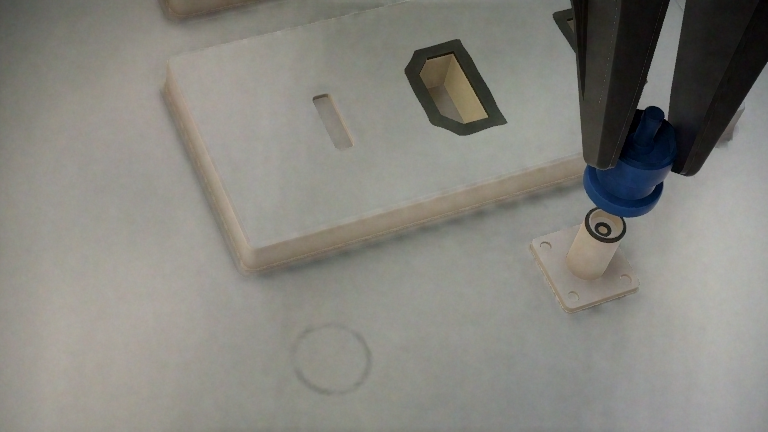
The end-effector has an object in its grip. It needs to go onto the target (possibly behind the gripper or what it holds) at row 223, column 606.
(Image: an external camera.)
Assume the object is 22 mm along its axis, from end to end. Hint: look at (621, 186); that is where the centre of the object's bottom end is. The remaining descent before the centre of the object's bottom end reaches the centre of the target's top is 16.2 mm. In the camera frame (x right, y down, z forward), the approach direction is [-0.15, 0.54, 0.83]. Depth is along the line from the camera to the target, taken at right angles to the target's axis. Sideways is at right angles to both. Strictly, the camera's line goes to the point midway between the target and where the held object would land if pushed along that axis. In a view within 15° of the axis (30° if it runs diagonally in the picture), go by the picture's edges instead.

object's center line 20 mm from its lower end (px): (651, 121)
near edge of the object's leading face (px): (606, 214)
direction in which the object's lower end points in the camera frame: [-0.12, 0.55, 0.83]
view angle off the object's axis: 38 degrees
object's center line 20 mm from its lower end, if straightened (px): (653, 121)
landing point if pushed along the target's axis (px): (597, 232)
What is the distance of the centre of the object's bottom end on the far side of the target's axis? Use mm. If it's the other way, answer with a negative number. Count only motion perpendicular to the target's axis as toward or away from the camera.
-2.9
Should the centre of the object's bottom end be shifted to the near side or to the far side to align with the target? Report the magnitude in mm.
far side, 2.9 mm
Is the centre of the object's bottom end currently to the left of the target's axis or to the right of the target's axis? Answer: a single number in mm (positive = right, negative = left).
-0.7
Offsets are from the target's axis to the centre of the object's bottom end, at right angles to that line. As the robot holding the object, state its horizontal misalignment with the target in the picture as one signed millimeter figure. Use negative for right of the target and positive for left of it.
+0.7 mm
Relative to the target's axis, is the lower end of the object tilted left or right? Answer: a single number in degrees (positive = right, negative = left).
1
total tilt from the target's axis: 1 degree
